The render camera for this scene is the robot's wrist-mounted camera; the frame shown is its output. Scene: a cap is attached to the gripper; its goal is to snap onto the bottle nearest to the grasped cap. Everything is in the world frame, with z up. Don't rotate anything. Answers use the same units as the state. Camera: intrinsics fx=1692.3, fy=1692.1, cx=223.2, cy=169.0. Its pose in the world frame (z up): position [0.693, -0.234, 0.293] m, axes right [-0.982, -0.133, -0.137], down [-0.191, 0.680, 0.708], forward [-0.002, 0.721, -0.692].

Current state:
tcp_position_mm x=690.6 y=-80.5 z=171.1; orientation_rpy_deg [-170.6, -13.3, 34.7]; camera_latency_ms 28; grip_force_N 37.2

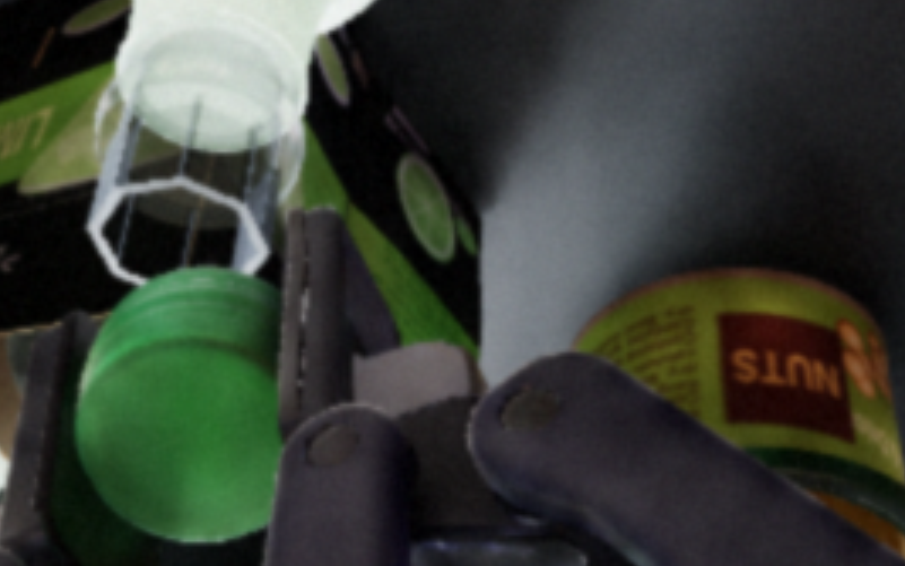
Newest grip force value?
37.2 N

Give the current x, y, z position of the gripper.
x=690.6 y=-80.5 z=171.1

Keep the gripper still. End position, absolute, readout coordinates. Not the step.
x=690.6 y=-80.5 z=171.1
